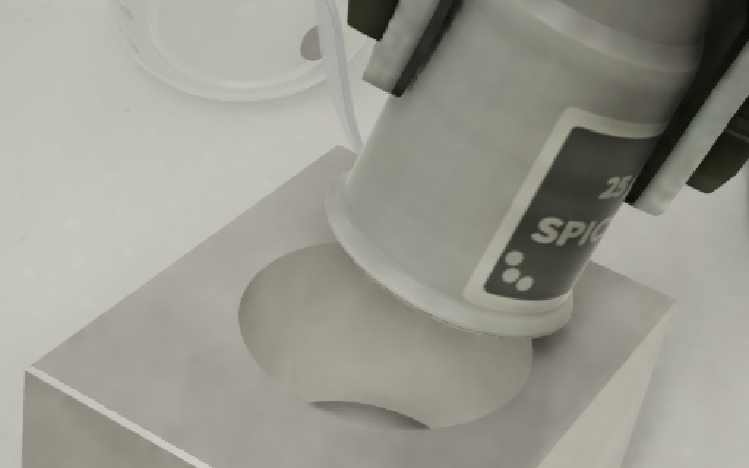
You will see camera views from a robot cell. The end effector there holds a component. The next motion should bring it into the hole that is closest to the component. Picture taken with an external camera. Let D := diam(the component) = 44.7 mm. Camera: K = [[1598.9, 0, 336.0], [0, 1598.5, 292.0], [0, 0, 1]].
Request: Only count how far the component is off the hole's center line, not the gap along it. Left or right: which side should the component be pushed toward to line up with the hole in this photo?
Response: left
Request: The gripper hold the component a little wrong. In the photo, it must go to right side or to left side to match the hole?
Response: Left side
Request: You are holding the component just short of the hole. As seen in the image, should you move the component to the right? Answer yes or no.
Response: No
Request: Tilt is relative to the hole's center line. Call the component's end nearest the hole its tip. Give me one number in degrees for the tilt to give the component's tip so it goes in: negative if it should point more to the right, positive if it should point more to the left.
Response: -14°
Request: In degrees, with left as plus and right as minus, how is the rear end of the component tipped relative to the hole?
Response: -14°
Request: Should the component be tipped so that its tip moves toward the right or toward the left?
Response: Its tip should move toward the right.
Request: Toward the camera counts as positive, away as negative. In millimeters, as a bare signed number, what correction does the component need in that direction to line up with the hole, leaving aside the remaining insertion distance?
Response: 11.8
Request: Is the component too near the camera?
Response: No
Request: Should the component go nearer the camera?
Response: Yes
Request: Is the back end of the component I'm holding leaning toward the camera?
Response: No.
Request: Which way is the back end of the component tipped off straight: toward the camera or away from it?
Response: The back end is tipped away from the camera.
